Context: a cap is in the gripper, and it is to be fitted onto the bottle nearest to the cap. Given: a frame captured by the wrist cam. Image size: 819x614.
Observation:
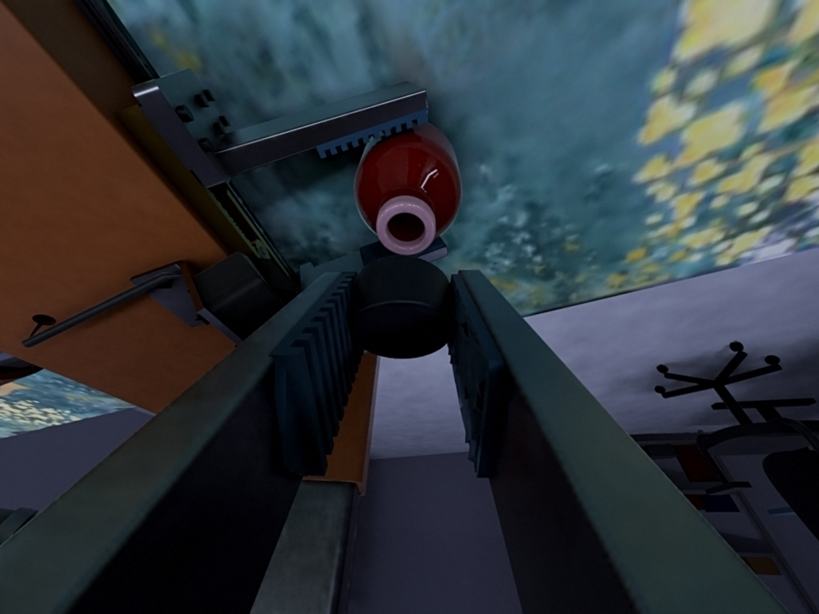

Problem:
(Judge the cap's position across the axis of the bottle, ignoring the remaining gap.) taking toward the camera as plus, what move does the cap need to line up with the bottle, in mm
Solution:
-4.1 mm
